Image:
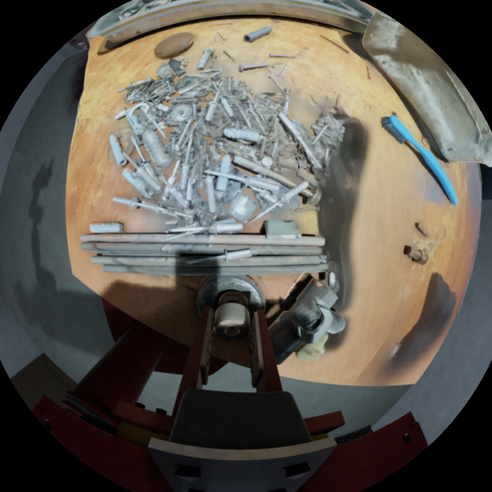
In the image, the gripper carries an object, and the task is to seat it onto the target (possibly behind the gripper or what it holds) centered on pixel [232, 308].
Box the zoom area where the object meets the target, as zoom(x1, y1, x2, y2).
zoom(180, 250, 280, 350)
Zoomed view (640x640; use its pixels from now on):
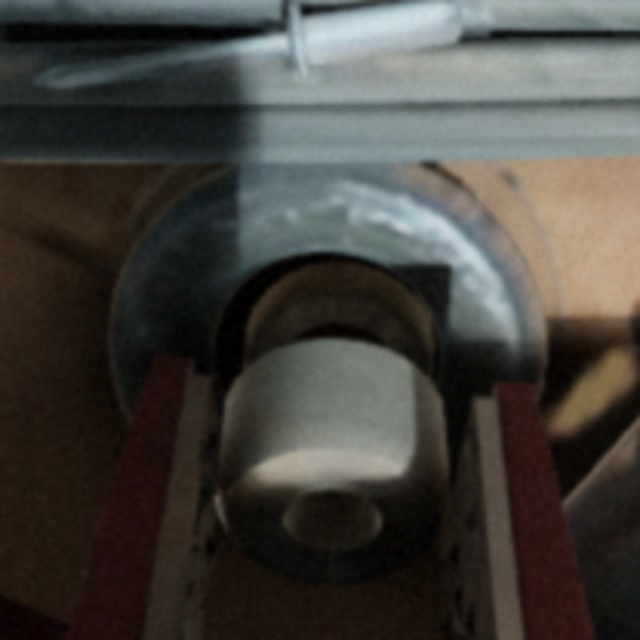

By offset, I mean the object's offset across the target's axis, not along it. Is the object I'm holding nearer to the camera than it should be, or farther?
It's nearer than it should be.

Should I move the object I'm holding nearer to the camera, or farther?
I should move it farther.

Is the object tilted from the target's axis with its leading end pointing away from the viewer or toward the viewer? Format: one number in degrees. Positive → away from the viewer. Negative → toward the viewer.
-17

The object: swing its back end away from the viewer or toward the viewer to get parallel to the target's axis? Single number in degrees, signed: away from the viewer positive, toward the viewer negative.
-17

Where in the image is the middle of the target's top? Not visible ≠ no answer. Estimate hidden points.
(337, 377)

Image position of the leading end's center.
(334, 420)

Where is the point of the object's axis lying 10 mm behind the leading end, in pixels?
(332, 491)

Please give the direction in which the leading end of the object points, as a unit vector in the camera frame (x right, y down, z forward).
[-0.04, -0.39, 0.92]

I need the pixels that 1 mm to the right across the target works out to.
8.7

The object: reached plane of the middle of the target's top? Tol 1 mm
no

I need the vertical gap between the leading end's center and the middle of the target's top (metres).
0.0153 m

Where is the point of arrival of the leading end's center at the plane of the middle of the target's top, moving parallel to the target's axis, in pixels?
(337, 359)
